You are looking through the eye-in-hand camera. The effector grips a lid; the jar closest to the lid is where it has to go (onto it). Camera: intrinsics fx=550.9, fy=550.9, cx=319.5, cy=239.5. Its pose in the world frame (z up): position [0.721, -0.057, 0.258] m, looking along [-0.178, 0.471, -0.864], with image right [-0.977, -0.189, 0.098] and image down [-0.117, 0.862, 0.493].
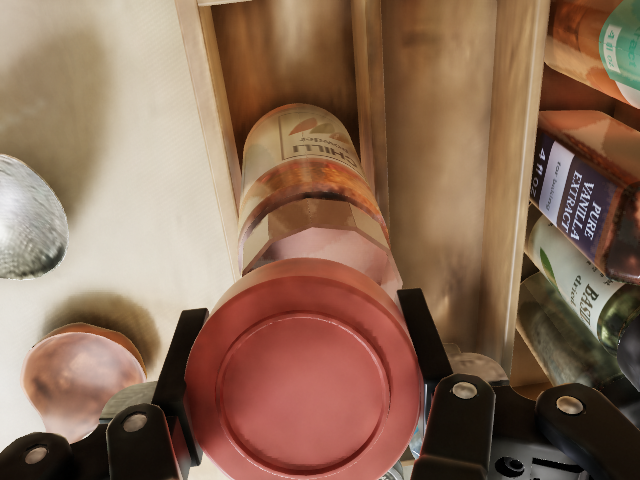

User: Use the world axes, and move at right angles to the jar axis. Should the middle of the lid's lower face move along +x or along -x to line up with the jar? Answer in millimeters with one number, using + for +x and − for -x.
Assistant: -6

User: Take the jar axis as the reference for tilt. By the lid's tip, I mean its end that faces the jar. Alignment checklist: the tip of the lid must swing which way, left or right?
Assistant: left

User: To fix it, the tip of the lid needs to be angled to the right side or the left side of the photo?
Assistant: It needs to be angled to the left side.

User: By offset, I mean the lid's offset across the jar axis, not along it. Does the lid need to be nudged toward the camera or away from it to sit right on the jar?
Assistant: Toward it

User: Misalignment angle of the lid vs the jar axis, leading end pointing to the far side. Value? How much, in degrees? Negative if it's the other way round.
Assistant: +22.2

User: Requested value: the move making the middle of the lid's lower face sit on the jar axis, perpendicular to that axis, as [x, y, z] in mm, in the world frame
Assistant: [-6.1, -3.8, 0.0]

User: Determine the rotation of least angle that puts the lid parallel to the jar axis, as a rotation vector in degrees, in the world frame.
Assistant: [-20, -10, 0]

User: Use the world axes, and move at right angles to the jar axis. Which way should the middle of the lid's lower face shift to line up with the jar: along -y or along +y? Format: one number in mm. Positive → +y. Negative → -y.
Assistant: -4
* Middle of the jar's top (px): (321, 295)
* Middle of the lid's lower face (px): (306, 363)
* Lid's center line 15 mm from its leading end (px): (303, 386)
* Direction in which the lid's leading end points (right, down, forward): [0.01, -0.14, 0.99]
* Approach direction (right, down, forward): [-0.10, -0.49, 0.86]
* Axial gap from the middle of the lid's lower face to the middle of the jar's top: 27 mm
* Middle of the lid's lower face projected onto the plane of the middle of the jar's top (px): (299, 303)
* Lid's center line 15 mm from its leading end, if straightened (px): (310, 406)
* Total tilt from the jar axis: 22.5 degrees
